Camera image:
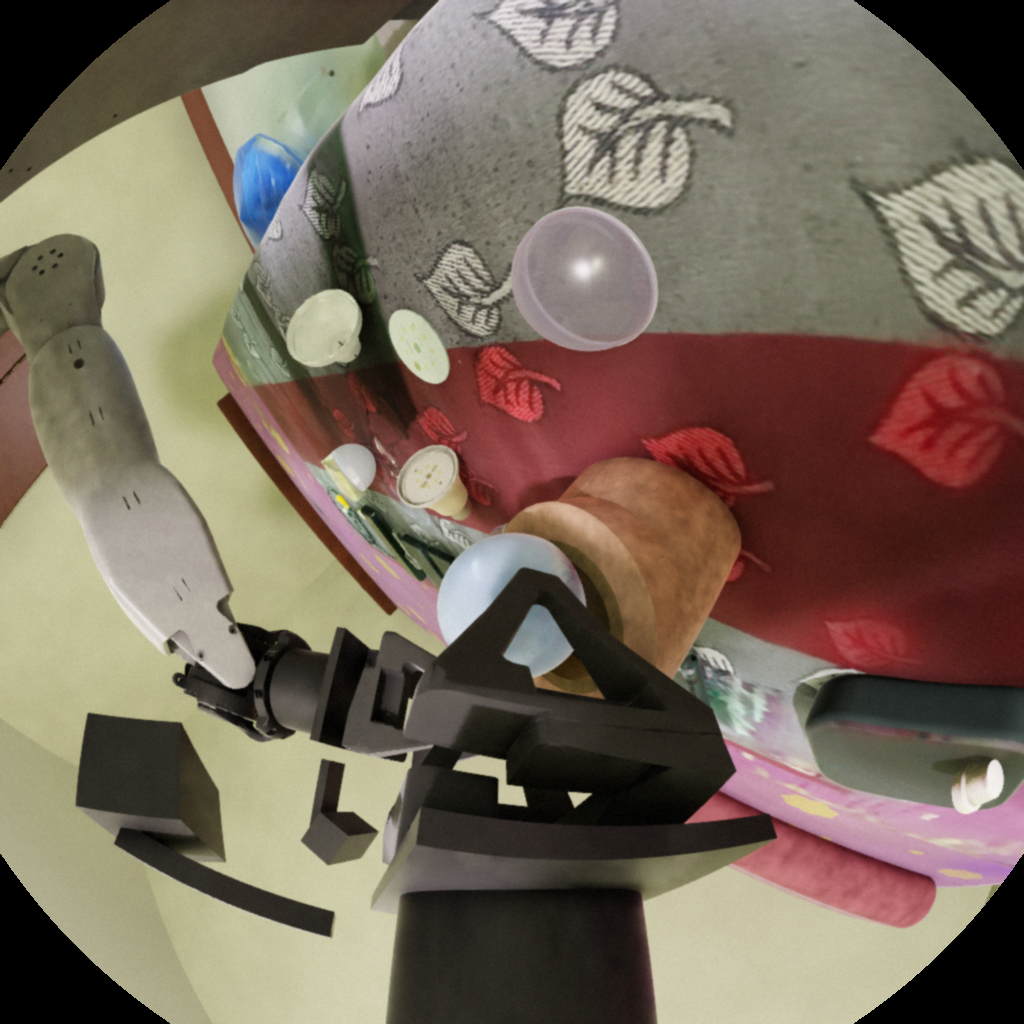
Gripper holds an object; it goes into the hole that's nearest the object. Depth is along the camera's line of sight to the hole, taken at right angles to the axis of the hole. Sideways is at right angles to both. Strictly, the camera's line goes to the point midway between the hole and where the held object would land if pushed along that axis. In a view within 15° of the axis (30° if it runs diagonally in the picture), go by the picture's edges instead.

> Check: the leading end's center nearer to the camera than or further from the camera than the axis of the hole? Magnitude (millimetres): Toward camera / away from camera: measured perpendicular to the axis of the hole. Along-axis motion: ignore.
9 mm nearer

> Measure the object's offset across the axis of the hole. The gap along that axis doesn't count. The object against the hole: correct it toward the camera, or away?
away

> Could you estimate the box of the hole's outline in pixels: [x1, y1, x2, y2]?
[516, 555, 609, 680]

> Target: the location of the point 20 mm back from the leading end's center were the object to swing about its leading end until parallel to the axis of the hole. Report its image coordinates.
(495, 612)

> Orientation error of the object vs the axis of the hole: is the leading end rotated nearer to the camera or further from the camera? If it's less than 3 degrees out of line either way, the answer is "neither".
Further

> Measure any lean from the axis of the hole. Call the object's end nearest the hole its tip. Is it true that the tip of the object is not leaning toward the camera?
Yes

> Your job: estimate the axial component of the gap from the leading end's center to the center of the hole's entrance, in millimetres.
16

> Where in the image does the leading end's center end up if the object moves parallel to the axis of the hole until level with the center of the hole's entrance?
(561, 591)

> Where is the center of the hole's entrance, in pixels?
(558, 619)

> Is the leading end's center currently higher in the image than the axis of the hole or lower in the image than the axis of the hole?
Higher

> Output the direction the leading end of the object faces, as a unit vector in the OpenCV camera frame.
[0.73, -0.08, 0.68]

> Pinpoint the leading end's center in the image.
(533, 600)

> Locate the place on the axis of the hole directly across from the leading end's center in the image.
(531, 629)

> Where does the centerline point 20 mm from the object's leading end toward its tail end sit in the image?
(497, 611)

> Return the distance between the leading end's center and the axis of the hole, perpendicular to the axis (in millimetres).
15

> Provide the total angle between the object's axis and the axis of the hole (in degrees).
6
